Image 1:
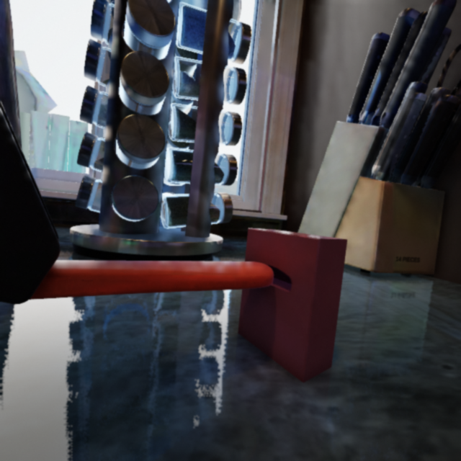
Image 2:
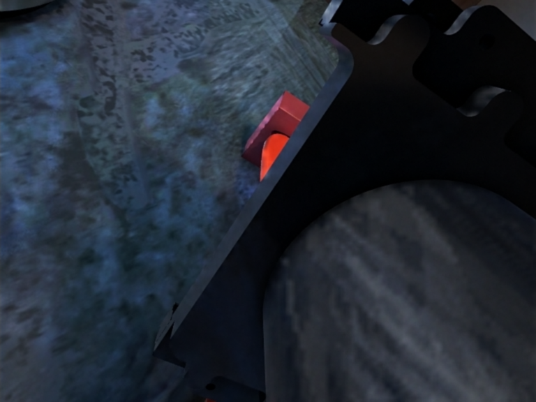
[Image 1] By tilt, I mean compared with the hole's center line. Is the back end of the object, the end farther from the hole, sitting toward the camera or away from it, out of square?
Toward the camera

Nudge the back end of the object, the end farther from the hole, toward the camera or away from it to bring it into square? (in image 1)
Away from it

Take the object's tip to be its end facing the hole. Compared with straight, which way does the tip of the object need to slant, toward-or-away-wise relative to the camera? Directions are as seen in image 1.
Toward the camera

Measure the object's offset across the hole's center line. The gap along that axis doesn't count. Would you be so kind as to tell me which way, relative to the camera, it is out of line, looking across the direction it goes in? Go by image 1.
Away from the camera

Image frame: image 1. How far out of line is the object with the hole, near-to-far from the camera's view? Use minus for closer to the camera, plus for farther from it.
+2.2 mm

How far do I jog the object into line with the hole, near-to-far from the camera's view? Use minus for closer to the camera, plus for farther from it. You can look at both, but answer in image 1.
-2.2 mm

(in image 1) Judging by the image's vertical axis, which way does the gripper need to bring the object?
Down

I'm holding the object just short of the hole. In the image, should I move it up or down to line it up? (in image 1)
down

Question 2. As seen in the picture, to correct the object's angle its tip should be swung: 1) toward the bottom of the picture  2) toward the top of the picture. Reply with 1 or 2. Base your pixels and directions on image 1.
2

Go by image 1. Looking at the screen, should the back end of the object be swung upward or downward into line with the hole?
downward

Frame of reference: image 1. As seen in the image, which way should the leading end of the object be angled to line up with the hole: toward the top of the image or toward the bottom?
top
